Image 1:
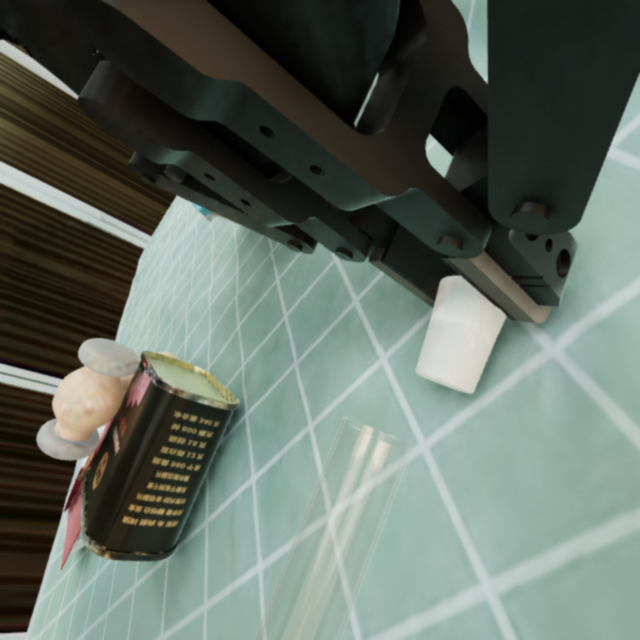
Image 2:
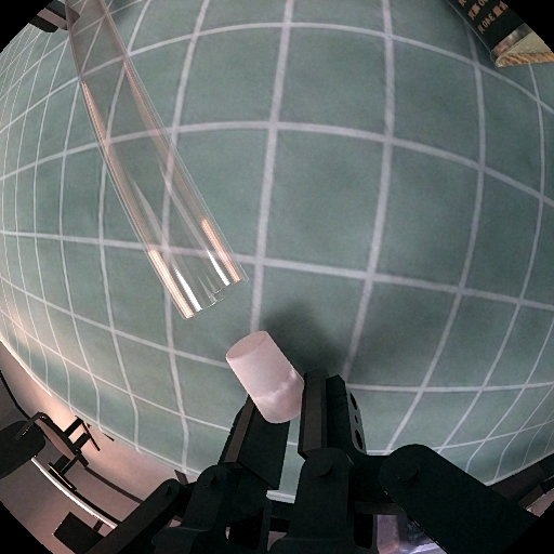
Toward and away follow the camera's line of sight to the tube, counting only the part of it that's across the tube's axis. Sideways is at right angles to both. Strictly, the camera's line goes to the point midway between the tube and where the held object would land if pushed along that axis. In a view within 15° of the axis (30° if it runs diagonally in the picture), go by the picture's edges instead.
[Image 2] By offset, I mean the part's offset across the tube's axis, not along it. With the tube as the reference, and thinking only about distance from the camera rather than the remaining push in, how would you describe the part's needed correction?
Closer to the camera
